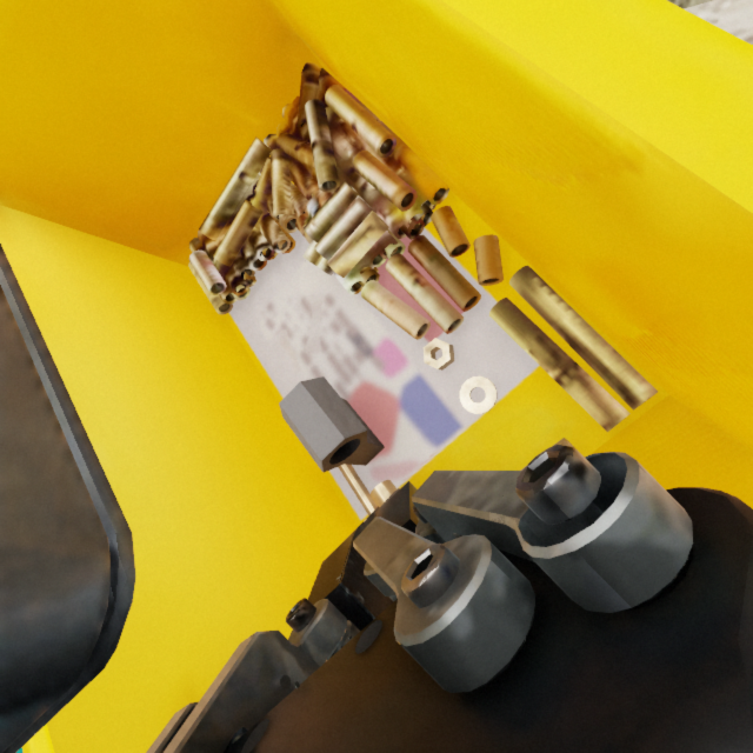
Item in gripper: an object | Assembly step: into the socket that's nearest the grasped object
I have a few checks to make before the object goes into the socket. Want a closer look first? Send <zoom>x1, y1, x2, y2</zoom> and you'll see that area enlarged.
<zoom>290, 400, 410, 520</zoom>
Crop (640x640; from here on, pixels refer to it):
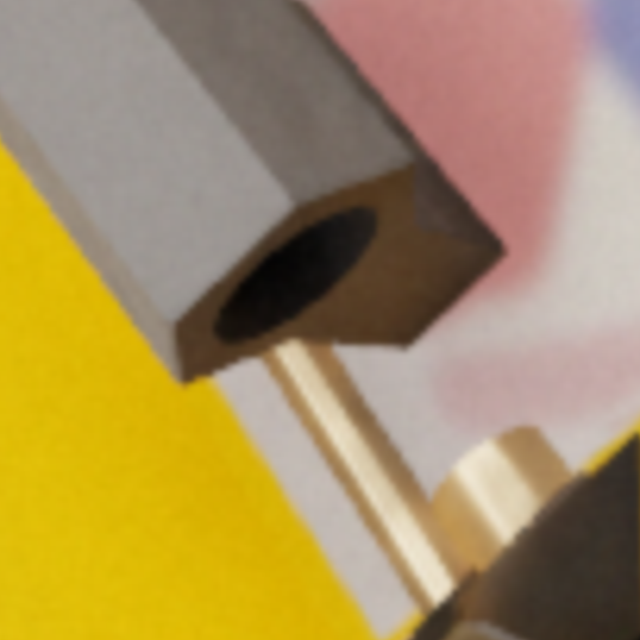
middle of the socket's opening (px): (297, 275)
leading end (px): (486, 471)
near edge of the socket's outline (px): (275, 248)
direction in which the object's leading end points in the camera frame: [-0.57, -0.64, 0.52]
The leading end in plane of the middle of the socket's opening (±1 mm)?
no
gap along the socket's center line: 14.9 mm
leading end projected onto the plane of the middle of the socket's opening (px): (345, 290)
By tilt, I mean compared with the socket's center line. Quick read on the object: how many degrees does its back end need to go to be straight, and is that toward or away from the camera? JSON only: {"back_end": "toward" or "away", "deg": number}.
{"back_end": "away", "deg": 8}
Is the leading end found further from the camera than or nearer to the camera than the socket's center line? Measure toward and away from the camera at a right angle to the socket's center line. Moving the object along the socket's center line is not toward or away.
further
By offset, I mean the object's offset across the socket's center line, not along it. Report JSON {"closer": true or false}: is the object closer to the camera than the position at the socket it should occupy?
{"closer": false}
